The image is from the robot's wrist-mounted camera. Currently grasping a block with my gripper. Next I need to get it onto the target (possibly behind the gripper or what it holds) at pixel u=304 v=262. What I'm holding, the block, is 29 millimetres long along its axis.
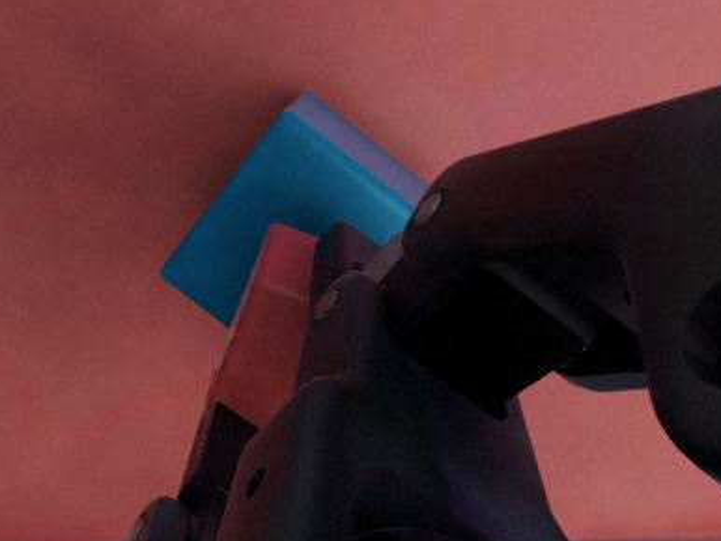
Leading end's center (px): (312, 303)
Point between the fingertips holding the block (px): (315, 323)
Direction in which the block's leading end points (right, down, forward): [-0.01, -0.19, 0.98]
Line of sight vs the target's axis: 21°
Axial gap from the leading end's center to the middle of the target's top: 10 mm
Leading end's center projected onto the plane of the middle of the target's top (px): (316, 285)

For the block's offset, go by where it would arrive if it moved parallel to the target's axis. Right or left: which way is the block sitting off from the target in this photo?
right

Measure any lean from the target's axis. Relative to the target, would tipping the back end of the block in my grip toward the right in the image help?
No

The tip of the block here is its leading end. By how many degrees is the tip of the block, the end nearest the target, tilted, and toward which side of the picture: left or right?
5° to the left

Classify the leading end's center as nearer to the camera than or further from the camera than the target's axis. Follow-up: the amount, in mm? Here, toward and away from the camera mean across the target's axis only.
5 mm further

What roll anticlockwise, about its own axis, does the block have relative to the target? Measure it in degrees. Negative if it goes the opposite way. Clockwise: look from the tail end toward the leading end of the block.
17

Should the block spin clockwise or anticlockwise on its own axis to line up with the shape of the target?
Clockwise
